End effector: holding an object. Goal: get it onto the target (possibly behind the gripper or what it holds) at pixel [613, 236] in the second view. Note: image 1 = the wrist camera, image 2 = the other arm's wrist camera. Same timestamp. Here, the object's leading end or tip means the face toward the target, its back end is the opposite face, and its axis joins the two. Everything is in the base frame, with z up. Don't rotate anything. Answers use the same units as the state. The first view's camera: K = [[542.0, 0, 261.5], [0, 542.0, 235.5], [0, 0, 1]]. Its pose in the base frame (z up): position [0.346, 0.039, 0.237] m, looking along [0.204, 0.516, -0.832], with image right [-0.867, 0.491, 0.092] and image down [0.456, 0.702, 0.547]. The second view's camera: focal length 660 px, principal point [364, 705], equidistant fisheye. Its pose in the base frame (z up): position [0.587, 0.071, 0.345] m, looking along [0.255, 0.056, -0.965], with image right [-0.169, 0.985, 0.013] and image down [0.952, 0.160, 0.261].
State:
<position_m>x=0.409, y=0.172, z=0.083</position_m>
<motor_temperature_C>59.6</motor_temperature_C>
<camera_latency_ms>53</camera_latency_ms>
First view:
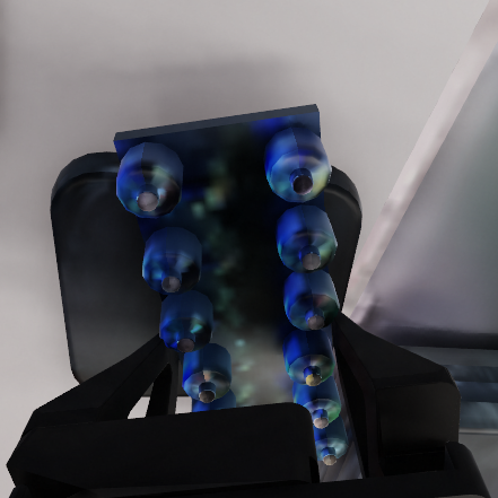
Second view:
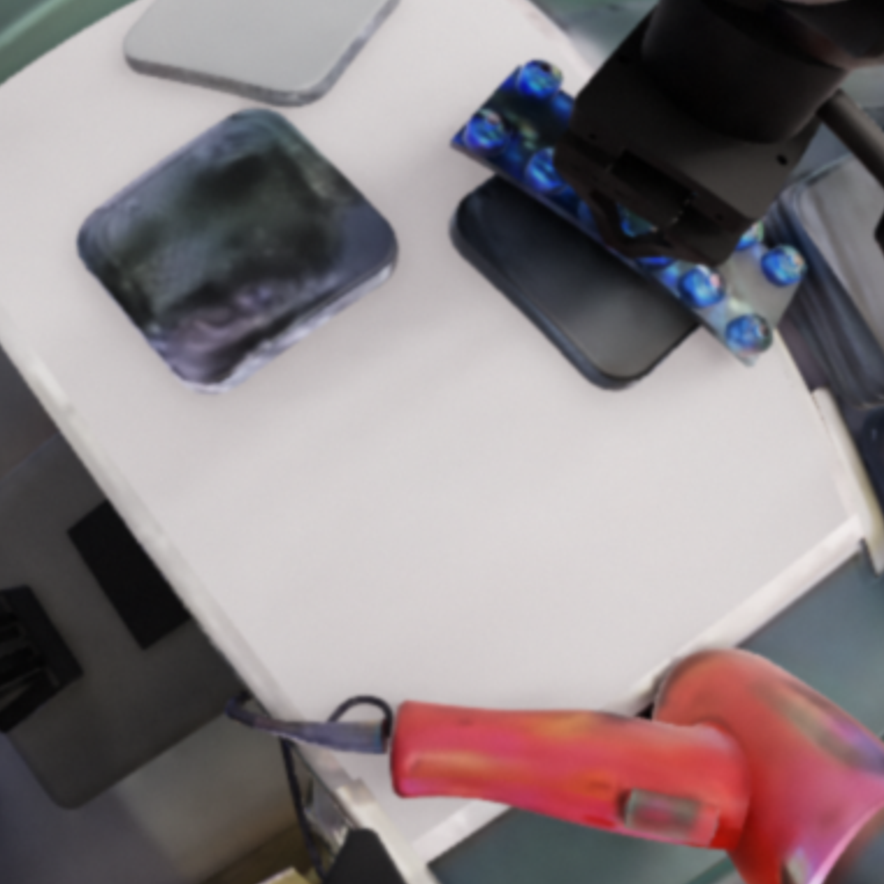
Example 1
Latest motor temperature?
59.6 C
